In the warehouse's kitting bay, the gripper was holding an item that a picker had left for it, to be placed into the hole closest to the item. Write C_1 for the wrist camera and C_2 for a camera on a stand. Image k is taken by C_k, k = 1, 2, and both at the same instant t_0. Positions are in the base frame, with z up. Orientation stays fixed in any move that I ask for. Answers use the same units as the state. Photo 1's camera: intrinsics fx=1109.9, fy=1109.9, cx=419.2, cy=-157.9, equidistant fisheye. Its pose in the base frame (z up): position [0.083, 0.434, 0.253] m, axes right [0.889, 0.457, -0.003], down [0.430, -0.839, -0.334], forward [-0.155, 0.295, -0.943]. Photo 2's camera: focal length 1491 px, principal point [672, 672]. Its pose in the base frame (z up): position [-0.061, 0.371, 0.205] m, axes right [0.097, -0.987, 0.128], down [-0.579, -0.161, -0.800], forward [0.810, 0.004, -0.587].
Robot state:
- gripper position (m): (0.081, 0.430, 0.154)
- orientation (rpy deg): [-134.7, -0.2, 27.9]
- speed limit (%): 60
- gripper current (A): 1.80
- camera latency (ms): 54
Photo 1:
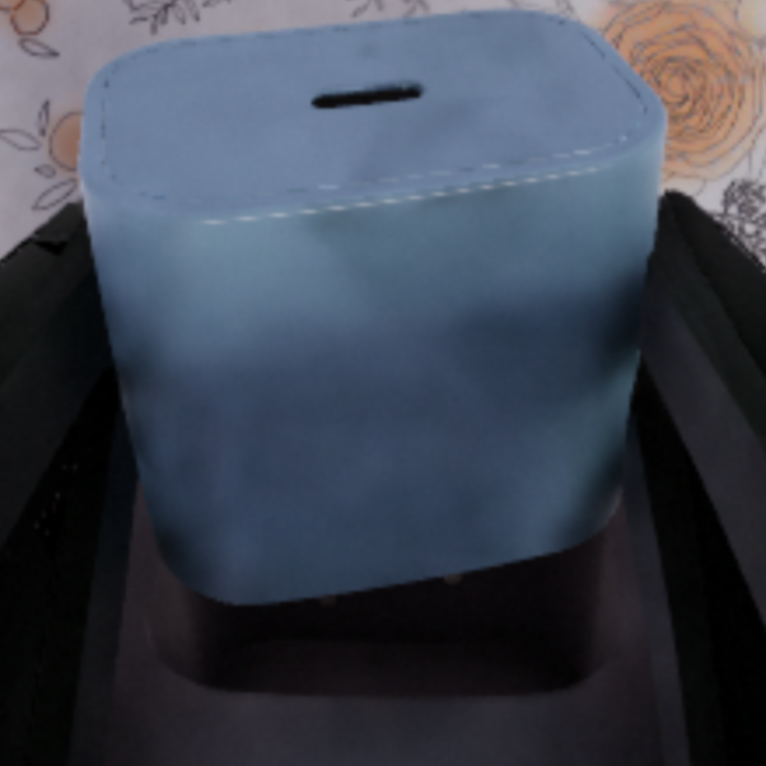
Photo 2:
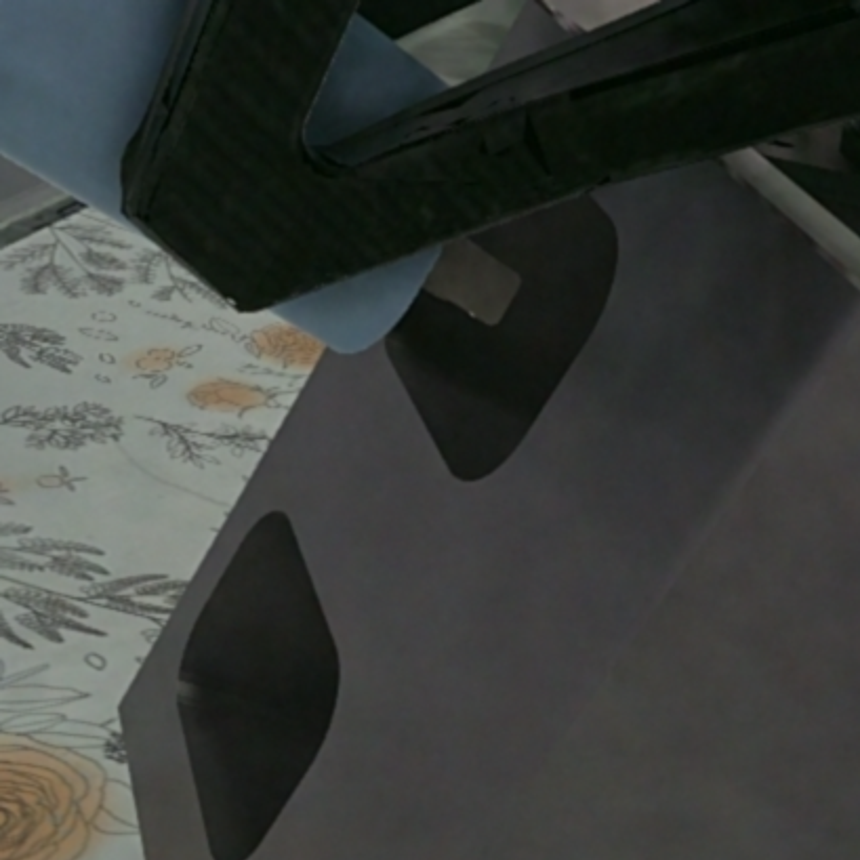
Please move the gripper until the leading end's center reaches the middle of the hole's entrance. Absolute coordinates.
(0.081, 0.429, 0.154)
